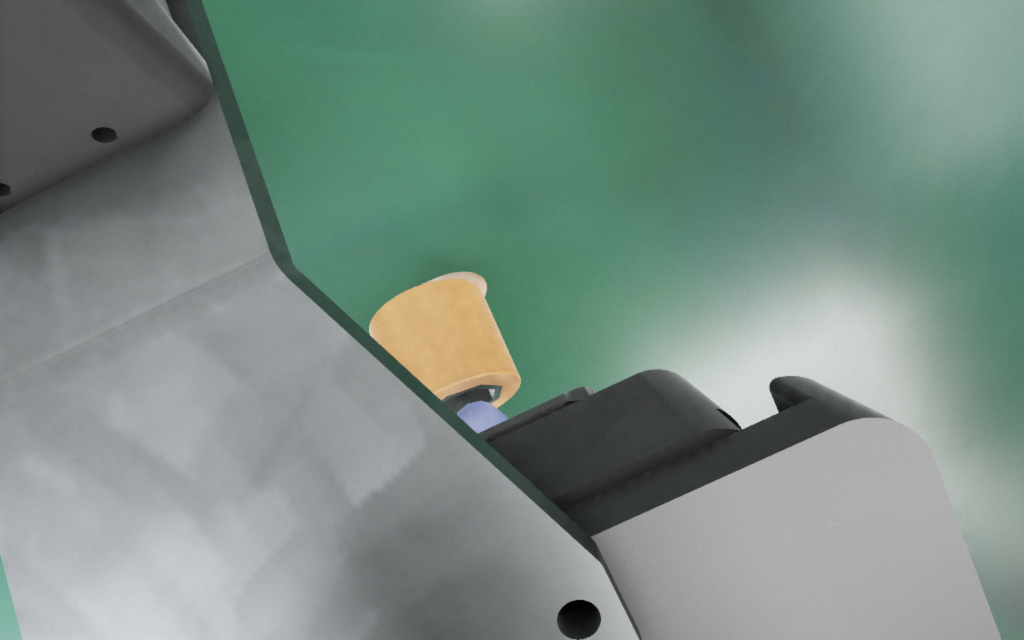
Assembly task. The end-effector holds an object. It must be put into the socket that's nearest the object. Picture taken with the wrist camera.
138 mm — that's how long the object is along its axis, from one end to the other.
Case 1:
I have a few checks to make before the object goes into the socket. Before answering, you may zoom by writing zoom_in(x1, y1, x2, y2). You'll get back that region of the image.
zoom_in(390, 320, 520, 450)
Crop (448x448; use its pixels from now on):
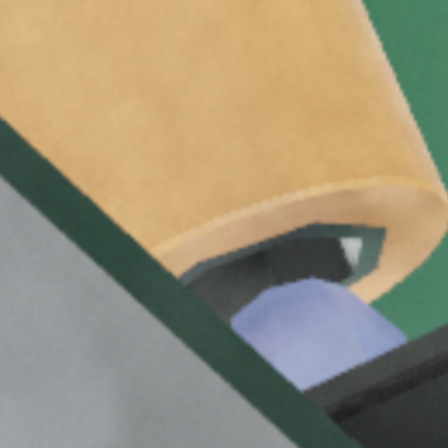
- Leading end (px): x=290, y=315
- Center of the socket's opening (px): x=251, y=294
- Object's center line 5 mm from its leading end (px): x=308, y=368
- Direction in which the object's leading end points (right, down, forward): [-0.31, -0.72, 0.61]
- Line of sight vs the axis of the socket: 72 degrees
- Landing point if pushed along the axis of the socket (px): x=275, y=277
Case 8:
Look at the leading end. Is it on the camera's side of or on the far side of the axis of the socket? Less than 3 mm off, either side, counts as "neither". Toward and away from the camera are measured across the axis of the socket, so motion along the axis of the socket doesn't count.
neither
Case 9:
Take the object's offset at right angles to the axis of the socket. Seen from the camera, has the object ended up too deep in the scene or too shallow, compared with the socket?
Too shallow
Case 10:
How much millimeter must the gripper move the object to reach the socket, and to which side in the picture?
2.2 mm to the left
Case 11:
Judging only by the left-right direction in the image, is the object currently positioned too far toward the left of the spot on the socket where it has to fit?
No
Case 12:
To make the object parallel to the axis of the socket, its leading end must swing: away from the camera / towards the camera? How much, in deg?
Towards, 14 degrees
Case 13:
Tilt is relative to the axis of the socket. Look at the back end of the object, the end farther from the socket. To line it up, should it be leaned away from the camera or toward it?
Away
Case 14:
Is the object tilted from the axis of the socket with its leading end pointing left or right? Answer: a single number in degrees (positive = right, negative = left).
3
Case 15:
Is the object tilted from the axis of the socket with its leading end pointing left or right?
Right
